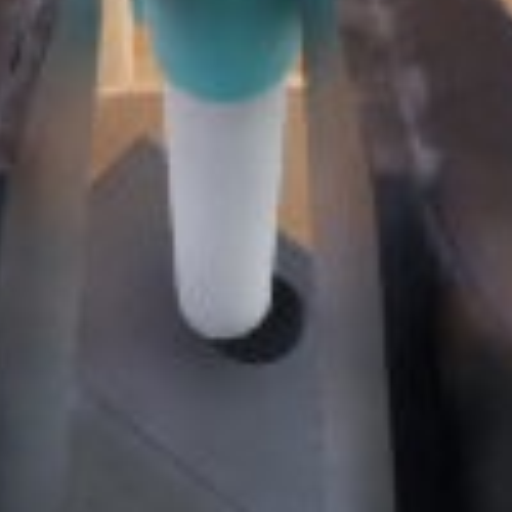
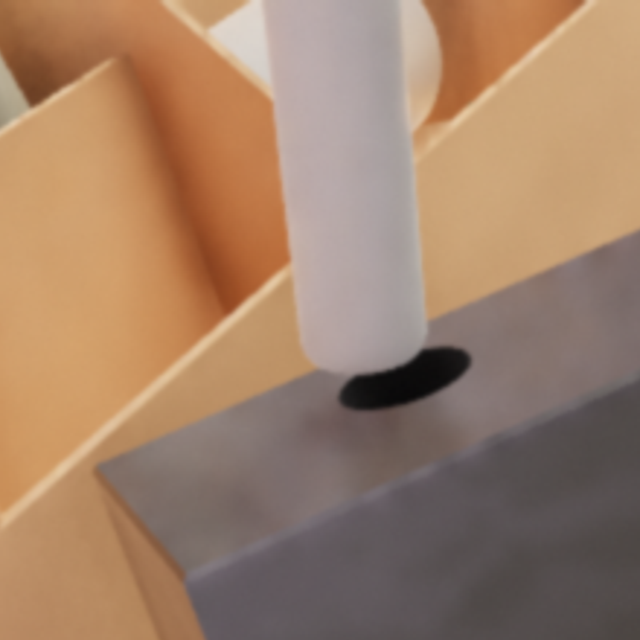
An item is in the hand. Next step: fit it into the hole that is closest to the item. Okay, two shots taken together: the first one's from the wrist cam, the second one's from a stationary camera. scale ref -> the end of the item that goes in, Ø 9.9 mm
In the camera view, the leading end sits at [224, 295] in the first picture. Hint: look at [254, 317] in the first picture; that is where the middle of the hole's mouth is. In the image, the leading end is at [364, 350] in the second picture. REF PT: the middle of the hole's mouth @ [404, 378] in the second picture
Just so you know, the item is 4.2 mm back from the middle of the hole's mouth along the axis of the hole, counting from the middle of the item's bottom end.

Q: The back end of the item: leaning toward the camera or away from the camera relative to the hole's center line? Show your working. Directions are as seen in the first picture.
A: If it were straight, the item would be seen about 28° from end-on
It's seen about 14° from end-on
Its back end leans 28 - 14 = 14° toward the camera, so its leading end points away from the camera
Answer: toward
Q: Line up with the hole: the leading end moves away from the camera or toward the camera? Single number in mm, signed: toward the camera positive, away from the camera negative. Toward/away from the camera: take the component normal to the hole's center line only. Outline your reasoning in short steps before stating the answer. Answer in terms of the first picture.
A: The first picture: leading end at [224, 295], hole at [254, 317]
The second picture: leading end at [364, 350], hole at [404, 378]
Let g be the gap along the axis, d the offset away from the first picture's camera, and s the offset to the right in the first picture
s ≈ -3.4 mm
In the first picture it looks 2.2 mm out along the axis: 0.47 g + 0.88 d + 0.01 s = 2.2
In the second picture it looks 3.0 mm out along the axis: 0.94 g + 0.21 d + 0.28 s = 3.0
Solving: g = 4.1 mm, d = 0.3 mm
Answer: 0.3
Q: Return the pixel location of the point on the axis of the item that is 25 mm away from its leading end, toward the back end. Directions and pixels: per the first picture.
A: [224, 232]
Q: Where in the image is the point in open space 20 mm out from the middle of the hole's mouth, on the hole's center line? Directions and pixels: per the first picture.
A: [257, 224]
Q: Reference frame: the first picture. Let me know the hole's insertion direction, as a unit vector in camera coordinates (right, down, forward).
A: [-0.01, 0.66, 0.75]
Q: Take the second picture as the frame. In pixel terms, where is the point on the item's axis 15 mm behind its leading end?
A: [347, 173]
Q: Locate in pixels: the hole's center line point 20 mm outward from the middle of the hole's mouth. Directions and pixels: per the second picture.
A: [329, 145]
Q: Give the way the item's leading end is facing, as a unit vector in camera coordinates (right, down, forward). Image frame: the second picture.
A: [0.08, 0.83, 0.56]
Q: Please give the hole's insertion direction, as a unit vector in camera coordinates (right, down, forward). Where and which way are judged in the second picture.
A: [0.29, 0.85, 0.43]
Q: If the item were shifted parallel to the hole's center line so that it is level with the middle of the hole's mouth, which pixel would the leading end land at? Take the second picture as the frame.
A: [380, 397]
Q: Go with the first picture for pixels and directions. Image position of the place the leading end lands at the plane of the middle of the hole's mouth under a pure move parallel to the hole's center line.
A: [223, 313]
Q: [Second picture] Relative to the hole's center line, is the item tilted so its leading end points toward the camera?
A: no
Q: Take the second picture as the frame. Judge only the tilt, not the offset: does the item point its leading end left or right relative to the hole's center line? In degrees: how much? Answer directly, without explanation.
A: 11° left
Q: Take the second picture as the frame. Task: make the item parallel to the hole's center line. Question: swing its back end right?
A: no
